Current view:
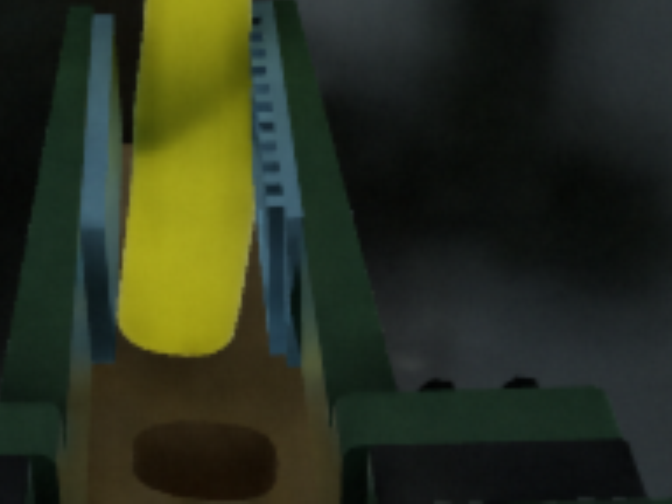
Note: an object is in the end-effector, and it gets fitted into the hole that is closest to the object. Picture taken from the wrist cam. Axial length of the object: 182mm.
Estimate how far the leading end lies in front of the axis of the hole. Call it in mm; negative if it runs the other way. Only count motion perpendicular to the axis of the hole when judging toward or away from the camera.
-13.0

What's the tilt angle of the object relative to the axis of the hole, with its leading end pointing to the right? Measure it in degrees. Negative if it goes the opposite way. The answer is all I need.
0

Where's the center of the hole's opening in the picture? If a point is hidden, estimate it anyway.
(204, 459)

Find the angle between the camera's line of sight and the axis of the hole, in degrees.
38

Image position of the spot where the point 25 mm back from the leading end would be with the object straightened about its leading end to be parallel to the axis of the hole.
(184, 232)

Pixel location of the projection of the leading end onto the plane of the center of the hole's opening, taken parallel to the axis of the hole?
(177, 390)
